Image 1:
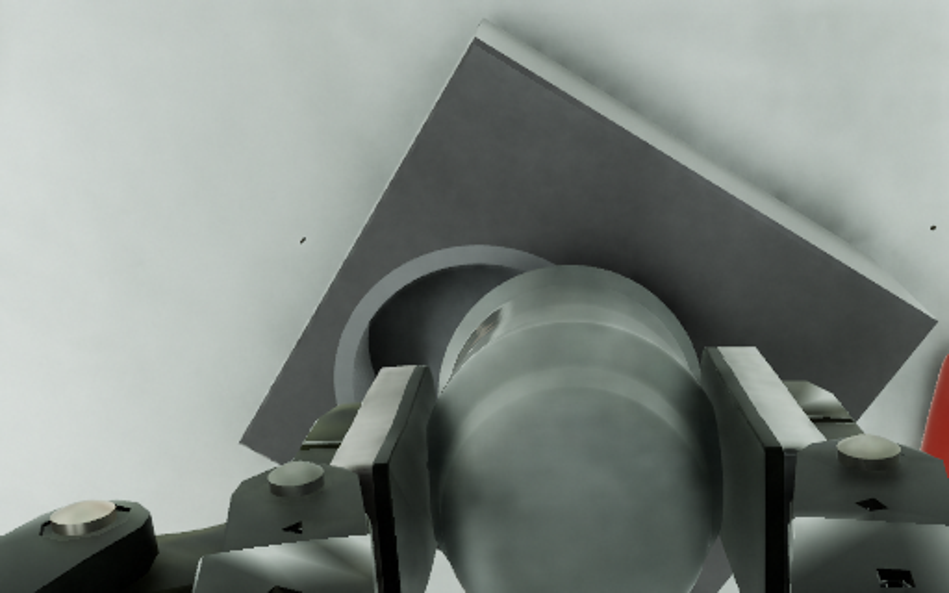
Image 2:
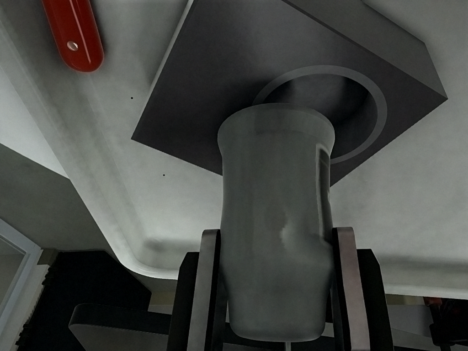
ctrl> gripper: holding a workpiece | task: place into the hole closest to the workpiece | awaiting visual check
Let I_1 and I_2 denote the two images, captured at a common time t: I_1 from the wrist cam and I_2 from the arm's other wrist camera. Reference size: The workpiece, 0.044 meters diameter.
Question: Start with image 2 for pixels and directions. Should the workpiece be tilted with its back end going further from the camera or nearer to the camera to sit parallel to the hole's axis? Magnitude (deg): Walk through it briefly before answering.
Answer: Leading end at (275, 136)
50 mm back along its center line: (276, 268)
If it were straight, that would be at (271, 255)
The difference has a component of 16.8 px further from the camera
At about 1.44 px/mm, that's 16.8 / 1.44 = 11.7 mm
Its back end leans asin(11.7 / 50) = 14° that way, so its leading end points nearer to the camera
Answer: 14 degrees nearer

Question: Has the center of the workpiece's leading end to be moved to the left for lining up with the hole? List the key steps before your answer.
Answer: Leading end at (275, 136), hole at (315, 122)
Gap along the axis ≈ 6.3 mm
Pushed straight in, it lands at (275, 125)
Its miss has a component of 40.0 px to the left
Scale that way ≈ 2.6 px/mm
Offset = 40.0 / 2.6 = 15.4 mm
Answer: no

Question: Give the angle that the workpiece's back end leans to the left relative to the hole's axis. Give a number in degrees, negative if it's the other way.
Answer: -1
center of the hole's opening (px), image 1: (480, 386)
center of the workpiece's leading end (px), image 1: (569, 393)
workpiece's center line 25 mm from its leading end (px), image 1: (570, 428)
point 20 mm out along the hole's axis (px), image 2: (318, 161)
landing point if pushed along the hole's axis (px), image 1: (567, 378)

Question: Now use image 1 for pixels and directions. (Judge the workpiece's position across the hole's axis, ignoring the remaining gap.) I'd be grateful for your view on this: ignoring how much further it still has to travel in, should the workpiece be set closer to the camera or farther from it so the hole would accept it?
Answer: farther

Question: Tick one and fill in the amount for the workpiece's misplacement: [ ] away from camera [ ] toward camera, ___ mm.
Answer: Toward camera, 1.5 mm
